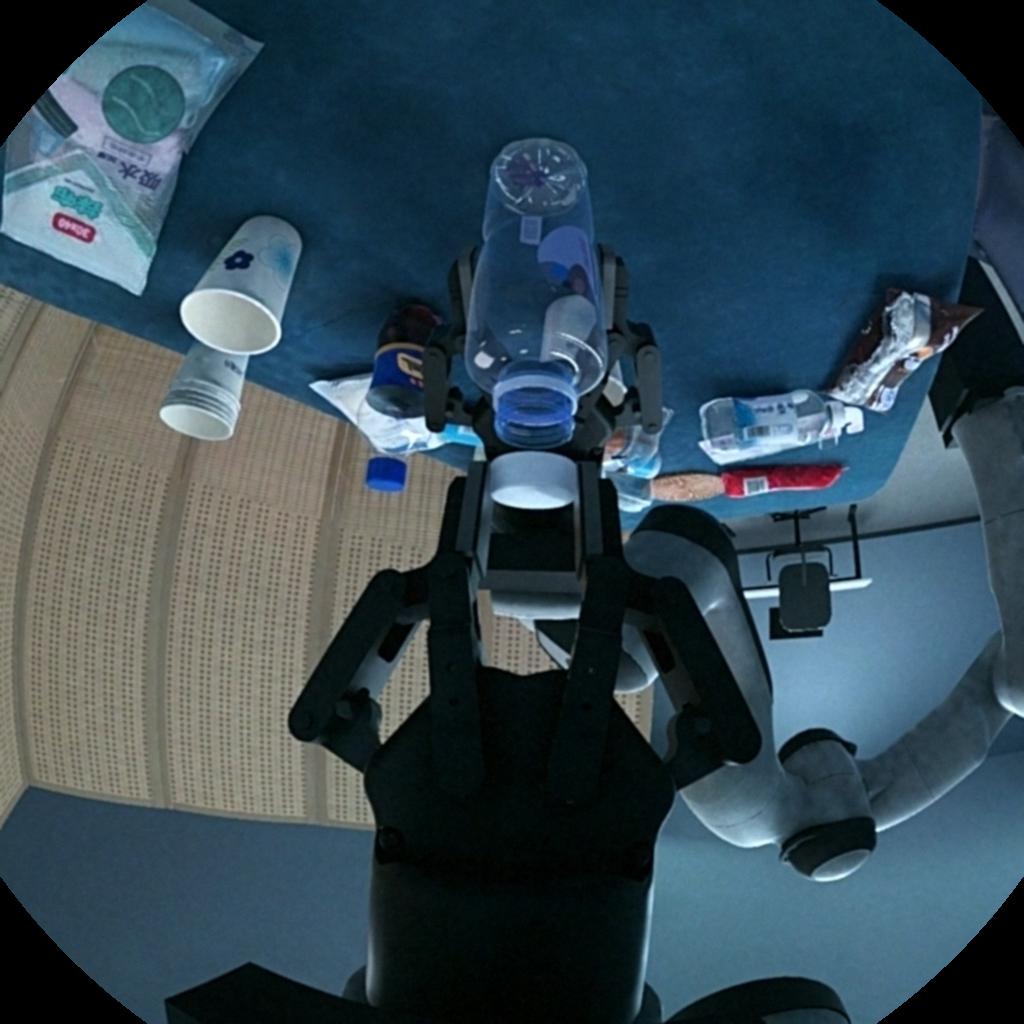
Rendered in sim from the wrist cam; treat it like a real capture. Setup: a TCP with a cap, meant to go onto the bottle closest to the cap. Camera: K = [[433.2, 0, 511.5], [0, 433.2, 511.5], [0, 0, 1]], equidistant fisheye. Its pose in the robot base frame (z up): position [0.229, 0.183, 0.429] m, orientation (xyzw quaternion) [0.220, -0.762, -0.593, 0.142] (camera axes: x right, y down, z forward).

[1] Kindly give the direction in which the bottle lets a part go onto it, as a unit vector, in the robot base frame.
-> [0.00, 0.00, -1.00]
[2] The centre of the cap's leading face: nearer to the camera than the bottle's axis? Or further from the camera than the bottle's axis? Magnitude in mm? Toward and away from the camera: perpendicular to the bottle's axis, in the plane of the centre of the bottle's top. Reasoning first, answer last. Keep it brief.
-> Leading end at (533, 467), bottle at (534, 434)
Gap along the axis ≈ 10.6 mm
Pushed straight on, it lands at (534, 440)
Its miss has a component of 6.9 px further from the camera
Scale that way ≈ 1.13 px/mm
Offset = 6.9 / 1.13 = 6.1 mm
=> 6.1 mm further
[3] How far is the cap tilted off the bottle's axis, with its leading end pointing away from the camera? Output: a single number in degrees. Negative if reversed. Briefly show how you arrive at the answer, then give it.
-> If it were straight, the cap would be seen about 69° from end-on
It's seen about 70° from end-on
Its rear end leans 70 - 69 = 1° further from the camera, so its leading end points nearer to the camera
=> -1
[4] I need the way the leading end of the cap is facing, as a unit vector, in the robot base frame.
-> [0.01, -0.02, -1.00]
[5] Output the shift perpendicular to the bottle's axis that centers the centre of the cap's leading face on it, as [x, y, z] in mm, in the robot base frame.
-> [3.4, -5.0, 0.0]
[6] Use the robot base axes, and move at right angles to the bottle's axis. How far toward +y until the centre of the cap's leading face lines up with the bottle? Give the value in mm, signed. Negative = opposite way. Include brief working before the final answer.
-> Move to the right ≈ -0.2 mm, along [-0.84, -0.53, 0.00]
Move further from the camera ≈ -6.1 mm, along [-0.53, 0.84, 0.00]
y: -0.2 × -0.53 + -6.1 × 0.84 = -5.0 mm
=> -5.0
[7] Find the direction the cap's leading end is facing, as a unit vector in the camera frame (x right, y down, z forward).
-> [0.05, -0.97, 0.24]
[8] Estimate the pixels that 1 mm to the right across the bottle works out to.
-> 2.8
